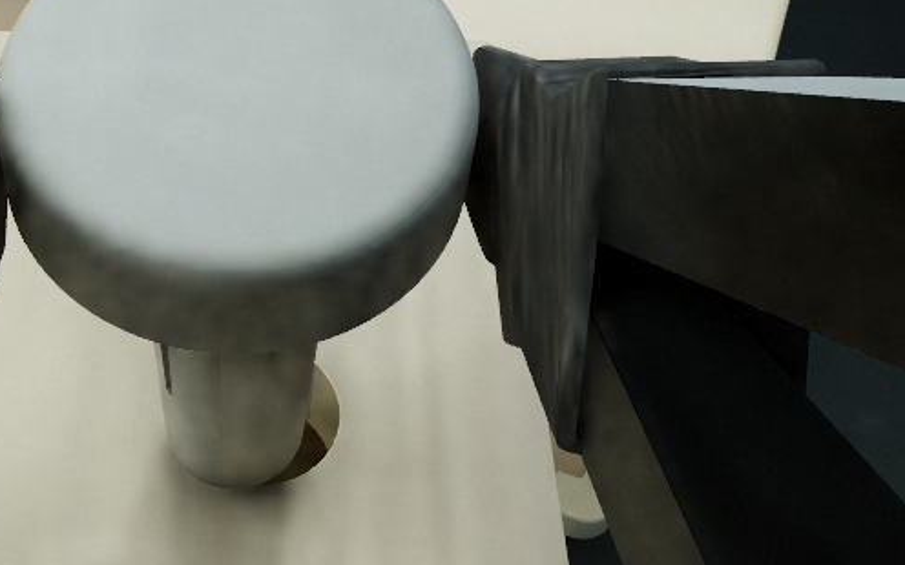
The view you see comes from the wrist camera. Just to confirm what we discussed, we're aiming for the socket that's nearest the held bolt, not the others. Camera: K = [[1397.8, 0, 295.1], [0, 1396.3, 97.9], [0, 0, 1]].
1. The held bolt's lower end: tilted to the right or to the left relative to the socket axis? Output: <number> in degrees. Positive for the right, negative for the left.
+1

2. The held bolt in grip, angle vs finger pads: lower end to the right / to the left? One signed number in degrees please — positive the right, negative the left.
0

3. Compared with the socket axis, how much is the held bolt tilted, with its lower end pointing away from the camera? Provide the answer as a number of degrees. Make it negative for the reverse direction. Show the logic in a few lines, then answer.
Lower end at (234, 424)
50 mm back along its center line: (238, 117)
If it were straight, that would be at (250, 69)
The difference has a component of 46.6 px nearer to the camera
At about 9.82 px/mm, that's 46.6 / 9.82 = 4.7 mm
Its top leans asin(4.7 / 50) = 5° that way, so its lower end points further from the camera
So: +5

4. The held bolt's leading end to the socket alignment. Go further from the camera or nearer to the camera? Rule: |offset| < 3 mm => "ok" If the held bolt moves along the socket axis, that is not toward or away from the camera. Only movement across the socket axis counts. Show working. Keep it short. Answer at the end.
Lower end at (234, 424), socket at (259, 411)
Gap along the axis ≈ 1.1 mm
Pushed straight in, it lands at (234, 430)
Its miss has a component of 20.8 px nearer to the camera
Scale that way ≈ 8.71 px/mm
Offset = 20.8 / 8.71 = 2.4 mm
So: ok

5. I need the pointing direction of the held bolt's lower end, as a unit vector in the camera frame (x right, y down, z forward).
[-0.04, 0.62, 0.78]
